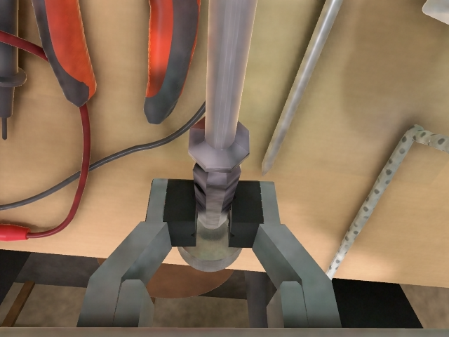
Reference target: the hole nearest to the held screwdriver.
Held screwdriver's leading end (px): [211, 217]
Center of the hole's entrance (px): [211, 221]
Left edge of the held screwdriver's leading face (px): [200, 216]
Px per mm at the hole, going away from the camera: 2.2
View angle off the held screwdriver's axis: 12°
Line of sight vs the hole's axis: 19°
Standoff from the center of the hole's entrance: 0.33 cm
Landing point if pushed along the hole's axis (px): [211, 220]
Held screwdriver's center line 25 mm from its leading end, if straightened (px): [214, 193]
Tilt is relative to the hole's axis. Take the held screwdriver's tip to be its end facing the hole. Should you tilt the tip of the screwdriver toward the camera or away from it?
toward
